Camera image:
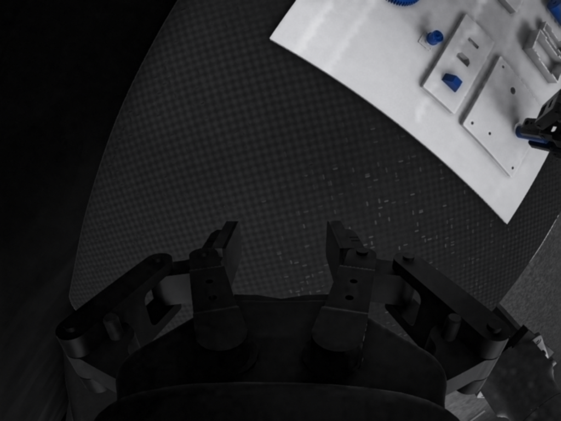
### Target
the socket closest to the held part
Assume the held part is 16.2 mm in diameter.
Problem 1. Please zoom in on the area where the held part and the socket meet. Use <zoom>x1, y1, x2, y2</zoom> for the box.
<zoom>461, 90, 561, 190</zoom>
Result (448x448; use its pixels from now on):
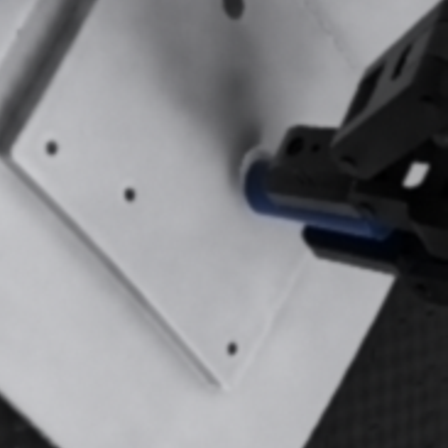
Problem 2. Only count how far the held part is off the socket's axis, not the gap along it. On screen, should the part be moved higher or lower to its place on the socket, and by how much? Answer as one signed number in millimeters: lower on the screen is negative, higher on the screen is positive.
+3 mm
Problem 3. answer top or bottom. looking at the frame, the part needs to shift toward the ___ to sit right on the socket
top
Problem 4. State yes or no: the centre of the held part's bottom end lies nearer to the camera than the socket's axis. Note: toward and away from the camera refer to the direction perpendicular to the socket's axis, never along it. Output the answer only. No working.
Yes
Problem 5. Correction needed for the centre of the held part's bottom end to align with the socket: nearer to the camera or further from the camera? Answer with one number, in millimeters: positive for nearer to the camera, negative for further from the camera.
-3
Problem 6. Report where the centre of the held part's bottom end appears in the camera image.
(262, 186)
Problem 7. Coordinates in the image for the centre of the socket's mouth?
(260, 176)
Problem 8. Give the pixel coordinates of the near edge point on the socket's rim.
(240, 173)
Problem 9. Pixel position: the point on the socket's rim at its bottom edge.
(258, 206)
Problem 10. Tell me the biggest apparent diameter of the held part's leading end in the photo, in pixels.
57
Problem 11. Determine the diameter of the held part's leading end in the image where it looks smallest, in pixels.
37
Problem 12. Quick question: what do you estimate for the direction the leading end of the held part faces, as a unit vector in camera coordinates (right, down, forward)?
[0.03, -0.32, 0.95]
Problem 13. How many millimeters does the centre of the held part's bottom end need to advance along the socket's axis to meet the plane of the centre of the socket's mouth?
4 mm
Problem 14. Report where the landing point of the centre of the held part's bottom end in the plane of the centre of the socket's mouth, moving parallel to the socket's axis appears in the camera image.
(253, 185)
